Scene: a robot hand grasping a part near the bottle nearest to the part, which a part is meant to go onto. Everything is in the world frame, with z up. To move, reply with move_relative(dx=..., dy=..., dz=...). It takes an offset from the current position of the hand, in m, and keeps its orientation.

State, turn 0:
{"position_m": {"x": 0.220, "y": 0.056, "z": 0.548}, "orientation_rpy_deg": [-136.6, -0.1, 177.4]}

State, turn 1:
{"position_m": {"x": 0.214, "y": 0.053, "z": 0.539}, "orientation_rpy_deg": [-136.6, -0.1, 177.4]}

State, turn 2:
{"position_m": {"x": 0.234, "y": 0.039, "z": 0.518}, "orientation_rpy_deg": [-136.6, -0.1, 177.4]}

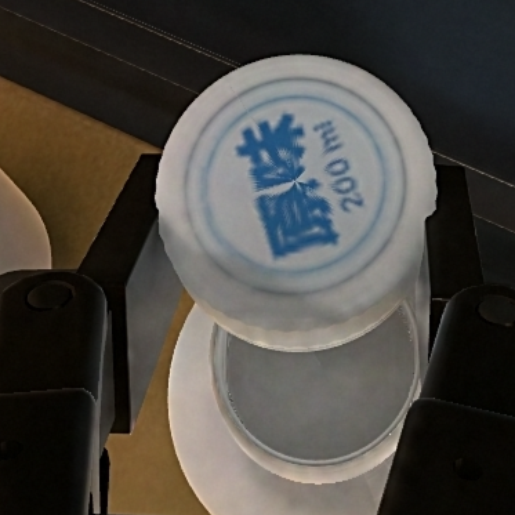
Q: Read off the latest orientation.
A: [-136.6, -0.1, 177.4]
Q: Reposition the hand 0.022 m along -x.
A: move_relative(dx=-0.022, dy=0.000, dz=0.000)
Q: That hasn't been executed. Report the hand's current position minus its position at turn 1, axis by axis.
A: {"x": 0.020, "y": -0.014, "z": -0.021}
